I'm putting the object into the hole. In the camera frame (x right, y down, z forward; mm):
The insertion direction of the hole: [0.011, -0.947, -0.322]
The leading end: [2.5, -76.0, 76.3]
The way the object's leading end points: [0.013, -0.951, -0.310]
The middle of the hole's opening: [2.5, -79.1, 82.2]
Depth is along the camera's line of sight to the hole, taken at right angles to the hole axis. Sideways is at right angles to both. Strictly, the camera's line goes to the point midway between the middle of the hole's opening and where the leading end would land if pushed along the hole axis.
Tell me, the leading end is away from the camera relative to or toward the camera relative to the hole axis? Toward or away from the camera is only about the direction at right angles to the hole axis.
Toward
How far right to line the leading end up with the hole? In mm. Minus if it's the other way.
-0.2
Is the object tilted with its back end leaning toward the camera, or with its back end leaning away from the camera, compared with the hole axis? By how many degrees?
1 degree toward
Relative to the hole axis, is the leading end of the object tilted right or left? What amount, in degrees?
0 degrees
